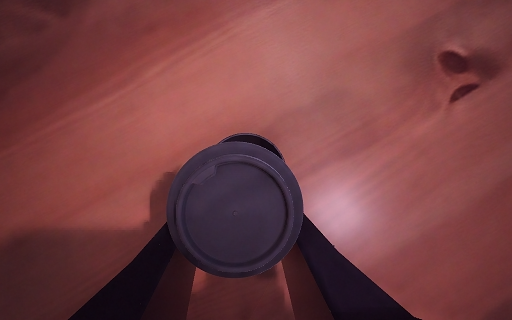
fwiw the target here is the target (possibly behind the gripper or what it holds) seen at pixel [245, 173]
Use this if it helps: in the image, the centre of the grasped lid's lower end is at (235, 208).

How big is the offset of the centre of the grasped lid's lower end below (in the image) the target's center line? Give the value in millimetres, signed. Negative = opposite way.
13
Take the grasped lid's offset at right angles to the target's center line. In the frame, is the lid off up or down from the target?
down
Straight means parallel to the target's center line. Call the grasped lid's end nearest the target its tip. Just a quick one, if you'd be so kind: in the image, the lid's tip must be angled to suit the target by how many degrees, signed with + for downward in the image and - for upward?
+11°
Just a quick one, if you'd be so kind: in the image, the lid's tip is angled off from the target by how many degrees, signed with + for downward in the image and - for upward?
-11°
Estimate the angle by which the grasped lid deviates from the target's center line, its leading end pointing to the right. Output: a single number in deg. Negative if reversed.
0
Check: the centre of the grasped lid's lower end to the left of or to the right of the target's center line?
Left
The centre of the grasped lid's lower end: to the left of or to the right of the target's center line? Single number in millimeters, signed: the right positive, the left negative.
-3
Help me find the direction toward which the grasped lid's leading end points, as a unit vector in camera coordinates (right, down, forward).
[-0.05, -0.04, 1.00]
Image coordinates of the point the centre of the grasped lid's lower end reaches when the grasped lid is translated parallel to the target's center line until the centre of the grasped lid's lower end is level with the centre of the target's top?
(237, 208)
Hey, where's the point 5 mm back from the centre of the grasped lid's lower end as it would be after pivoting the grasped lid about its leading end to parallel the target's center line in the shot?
(235, 208)
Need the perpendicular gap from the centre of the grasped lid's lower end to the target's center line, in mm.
13
